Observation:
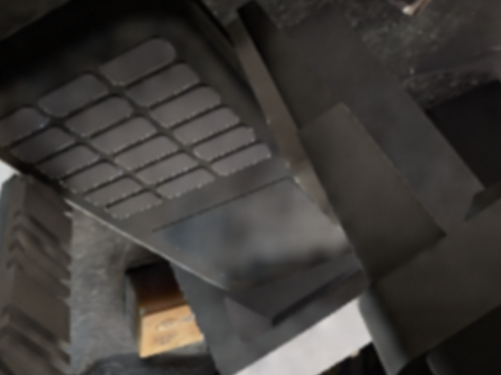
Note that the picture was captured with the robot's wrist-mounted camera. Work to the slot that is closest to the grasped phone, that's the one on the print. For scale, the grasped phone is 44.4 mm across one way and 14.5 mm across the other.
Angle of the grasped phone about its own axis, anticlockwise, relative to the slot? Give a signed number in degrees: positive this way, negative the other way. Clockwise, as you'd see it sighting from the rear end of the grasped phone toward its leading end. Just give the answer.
-16
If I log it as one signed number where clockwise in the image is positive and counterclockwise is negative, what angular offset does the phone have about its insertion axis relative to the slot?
16°
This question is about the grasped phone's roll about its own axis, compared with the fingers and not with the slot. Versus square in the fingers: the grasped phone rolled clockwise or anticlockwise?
clockwise
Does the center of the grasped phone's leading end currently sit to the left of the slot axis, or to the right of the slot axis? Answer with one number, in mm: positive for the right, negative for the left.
1.0
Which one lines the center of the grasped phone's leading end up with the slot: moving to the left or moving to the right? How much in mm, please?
left, 1.0 mm
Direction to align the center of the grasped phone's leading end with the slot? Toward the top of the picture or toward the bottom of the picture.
down
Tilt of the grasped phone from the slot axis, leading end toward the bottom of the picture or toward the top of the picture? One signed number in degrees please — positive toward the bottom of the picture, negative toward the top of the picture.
0
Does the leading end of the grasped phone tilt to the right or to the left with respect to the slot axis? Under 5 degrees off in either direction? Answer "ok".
ok
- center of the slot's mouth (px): (301, 276)
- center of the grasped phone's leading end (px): (300, 249)
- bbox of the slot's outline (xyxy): [219, 203, 388, 346]
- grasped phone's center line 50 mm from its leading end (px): (212, 179)
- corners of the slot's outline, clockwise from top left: (219, 296), (356, 203), (388, 252), (243, 346)
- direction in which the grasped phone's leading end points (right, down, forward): [0.43, 0.44, 0.79]
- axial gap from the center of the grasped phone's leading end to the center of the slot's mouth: 2.7 mm
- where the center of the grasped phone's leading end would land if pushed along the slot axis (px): (304, 252)
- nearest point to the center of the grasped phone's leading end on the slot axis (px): (297, 274)
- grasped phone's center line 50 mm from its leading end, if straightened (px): (215, 177)
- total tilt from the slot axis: 1 degree
